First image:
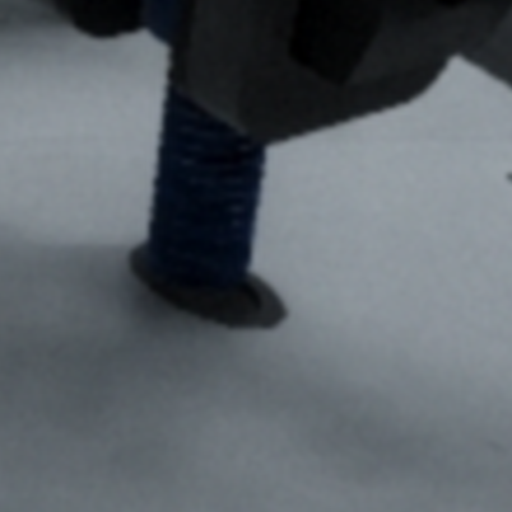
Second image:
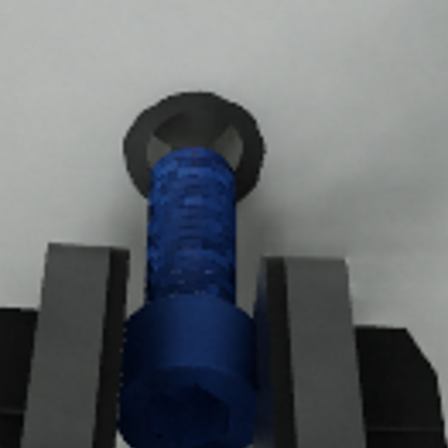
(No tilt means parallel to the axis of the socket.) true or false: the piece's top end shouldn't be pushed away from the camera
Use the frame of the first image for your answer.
false
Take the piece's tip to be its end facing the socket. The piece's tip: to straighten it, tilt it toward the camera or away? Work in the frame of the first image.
Toward, by 11°.
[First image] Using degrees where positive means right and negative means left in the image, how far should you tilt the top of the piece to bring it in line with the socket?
12°
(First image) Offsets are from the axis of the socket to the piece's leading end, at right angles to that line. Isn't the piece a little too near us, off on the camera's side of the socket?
Yes
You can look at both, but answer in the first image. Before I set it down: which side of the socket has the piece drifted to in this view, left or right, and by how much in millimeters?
Left, 1 millimeter
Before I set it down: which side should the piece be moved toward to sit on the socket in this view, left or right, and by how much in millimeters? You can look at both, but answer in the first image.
Right, 1 millimeter
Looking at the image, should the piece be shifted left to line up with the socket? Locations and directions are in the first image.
No
